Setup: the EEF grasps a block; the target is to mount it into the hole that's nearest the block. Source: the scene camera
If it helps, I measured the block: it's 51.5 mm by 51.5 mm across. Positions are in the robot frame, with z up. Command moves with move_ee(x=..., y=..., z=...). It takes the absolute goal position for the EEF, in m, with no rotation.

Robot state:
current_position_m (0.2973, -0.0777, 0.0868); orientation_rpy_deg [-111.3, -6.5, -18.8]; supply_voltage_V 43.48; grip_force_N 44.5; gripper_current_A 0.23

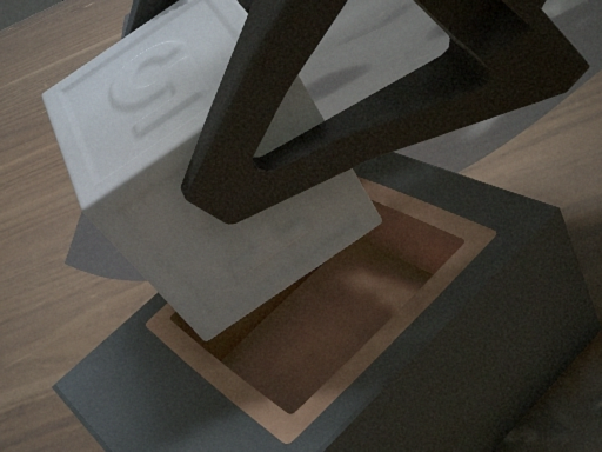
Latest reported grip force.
44.5 N
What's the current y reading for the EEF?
-0.0777
